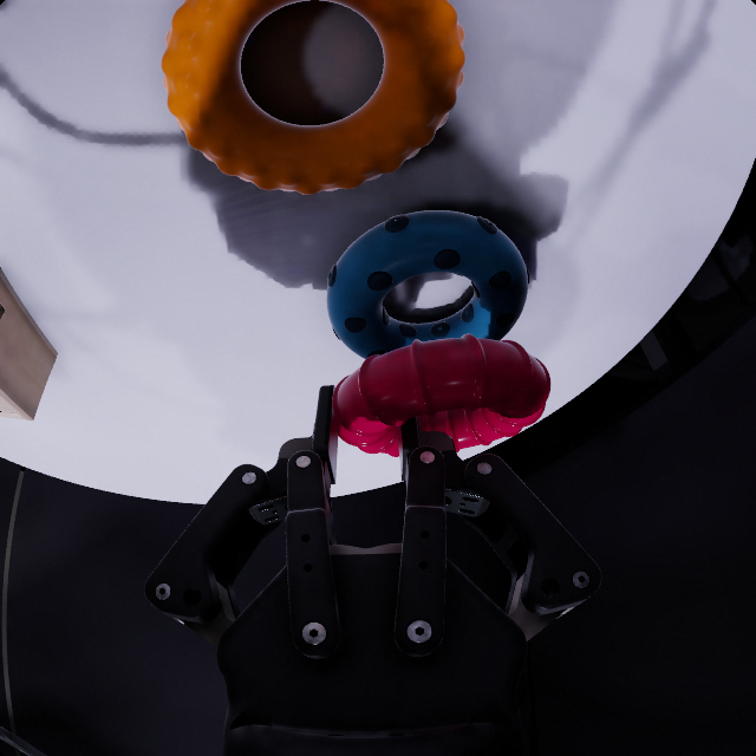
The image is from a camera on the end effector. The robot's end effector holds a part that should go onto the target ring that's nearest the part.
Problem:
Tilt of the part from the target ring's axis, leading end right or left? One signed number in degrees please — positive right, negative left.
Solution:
2
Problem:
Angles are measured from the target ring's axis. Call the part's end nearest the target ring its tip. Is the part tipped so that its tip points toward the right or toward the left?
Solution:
Its tip points toward the right.
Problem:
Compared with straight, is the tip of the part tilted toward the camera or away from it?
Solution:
The tip is tilted 8° toward the camera.
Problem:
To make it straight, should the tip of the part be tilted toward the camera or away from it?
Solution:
The tip should be tilted 8° away from the camera.
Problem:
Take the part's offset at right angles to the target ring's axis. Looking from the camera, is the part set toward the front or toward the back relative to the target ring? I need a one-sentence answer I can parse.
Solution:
It is set toward the back.
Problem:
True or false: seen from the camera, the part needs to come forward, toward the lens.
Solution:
True
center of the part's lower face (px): (437, 378)
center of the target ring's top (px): (434, 323)
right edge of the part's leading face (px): (525, 363)
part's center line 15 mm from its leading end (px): (442, 410)
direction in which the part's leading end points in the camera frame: [-0.08, -0.91, 0.41]
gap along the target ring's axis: 19.6 mm
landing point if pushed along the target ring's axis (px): (430, 343)
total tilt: 8°
